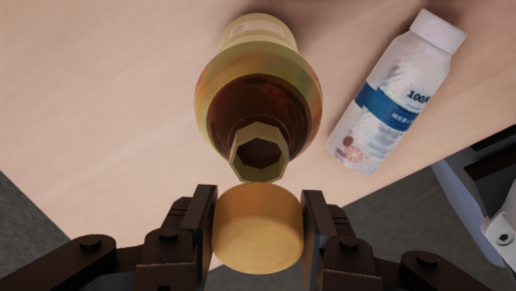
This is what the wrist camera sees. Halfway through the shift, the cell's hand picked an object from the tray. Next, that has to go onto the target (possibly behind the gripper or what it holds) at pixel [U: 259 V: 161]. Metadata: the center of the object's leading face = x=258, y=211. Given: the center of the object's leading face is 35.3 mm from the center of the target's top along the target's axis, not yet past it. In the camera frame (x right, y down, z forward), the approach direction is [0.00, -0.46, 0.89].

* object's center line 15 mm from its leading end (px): x=257, y=246
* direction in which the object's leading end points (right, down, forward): [0.02, -0.64, 0.76]
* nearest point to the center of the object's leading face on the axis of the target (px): x=259, y=210
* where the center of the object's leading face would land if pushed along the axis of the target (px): x=258, y=161
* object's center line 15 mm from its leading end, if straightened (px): x=258, y=238

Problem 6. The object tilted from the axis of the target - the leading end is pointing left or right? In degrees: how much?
right, 1.1°

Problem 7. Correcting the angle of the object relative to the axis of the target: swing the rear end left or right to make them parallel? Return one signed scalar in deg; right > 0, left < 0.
1.1

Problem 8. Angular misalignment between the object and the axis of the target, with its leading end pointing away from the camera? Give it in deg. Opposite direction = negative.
-12.7

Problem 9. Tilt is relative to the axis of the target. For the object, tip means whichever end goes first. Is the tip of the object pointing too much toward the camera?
Yes
